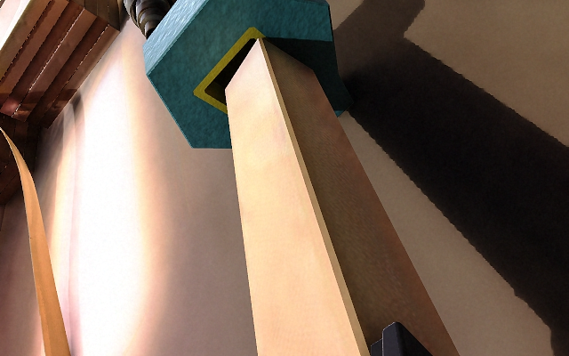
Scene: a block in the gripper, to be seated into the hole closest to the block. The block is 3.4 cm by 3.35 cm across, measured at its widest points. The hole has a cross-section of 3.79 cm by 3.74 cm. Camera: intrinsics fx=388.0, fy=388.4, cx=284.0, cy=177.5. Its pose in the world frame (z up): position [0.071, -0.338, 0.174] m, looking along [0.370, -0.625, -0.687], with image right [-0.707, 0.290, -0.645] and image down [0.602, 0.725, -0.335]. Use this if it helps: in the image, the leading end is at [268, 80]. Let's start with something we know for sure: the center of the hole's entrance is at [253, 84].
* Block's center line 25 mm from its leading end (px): [276, 105]
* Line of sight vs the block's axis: 28 deg
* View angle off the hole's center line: 37 deg
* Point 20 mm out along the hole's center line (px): [263, 107]
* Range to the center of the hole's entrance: 20.9 cm
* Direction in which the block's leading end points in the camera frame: [-0.17, -0.65, 0.74]
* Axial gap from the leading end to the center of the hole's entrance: 3.7 mm
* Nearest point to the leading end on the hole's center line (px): [255, 88]
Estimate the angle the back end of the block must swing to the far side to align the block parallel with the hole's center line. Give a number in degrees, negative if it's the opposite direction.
10
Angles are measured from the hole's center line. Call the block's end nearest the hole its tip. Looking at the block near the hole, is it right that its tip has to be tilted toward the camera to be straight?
Yes
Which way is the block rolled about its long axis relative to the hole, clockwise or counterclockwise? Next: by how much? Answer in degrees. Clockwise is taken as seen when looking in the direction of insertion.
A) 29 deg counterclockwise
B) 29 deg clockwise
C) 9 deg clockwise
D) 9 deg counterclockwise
D
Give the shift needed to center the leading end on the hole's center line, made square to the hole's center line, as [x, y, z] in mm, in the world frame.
[7.6, 0.0, 2.4]
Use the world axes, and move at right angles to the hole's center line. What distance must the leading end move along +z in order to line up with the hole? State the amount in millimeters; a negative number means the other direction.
2.4
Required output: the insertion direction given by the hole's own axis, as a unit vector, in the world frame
[0.00, -1.00, 0.00]
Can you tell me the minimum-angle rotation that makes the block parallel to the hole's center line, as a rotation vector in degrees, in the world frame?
[-10, 0, 0]
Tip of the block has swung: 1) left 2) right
2
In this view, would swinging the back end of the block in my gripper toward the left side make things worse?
Yes
